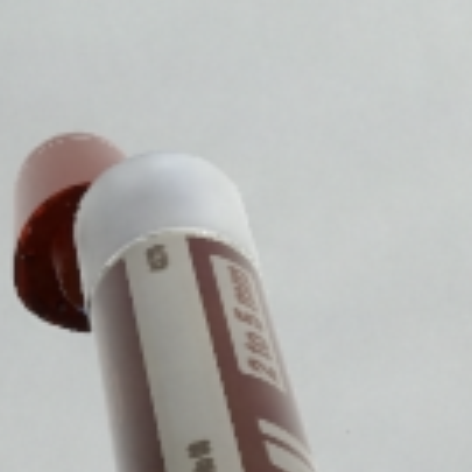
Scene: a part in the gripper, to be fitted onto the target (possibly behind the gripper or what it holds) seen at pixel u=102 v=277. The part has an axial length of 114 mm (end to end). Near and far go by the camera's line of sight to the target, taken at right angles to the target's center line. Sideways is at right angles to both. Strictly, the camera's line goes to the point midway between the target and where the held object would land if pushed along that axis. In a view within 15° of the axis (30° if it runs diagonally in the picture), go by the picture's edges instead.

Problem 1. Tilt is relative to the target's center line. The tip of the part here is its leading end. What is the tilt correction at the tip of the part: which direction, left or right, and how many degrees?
Left, 4°

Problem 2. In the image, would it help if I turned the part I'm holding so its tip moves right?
No

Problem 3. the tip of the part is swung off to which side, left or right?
right

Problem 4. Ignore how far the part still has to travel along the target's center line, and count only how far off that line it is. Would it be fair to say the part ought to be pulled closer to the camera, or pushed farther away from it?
pushed

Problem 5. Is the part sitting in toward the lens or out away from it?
in

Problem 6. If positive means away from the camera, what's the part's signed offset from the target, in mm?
-7.1 mm

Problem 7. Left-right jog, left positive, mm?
7.5 mm

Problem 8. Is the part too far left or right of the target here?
right

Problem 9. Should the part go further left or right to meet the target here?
left

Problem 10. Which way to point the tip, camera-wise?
Away from the camera.
